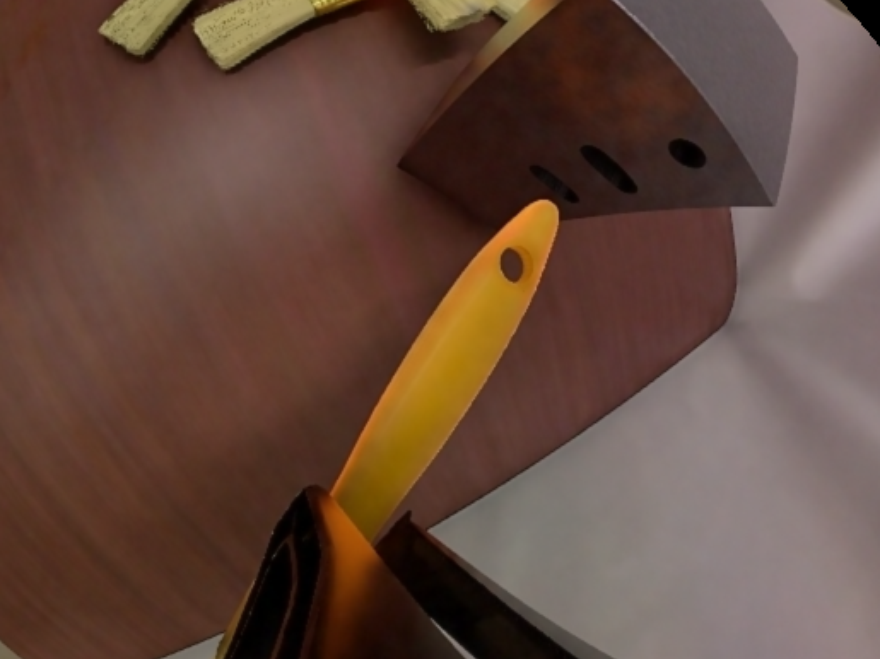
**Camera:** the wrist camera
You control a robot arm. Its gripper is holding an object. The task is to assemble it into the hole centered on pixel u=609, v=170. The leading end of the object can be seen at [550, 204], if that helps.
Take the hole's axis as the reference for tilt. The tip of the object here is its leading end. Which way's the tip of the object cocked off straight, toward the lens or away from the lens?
Away

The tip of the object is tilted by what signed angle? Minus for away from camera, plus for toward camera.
-6°

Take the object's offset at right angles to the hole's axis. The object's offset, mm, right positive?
-8.0 mm

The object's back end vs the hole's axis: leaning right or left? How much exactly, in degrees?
Left, 3°

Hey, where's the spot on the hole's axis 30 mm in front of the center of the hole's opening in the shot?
[555, 275]

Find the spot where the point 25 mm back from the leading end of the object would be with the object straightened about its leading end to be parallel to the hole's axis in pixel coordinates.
[497, 301]

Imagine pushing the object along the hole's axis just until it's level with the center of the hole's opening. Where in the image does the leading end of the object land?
[579, 151]
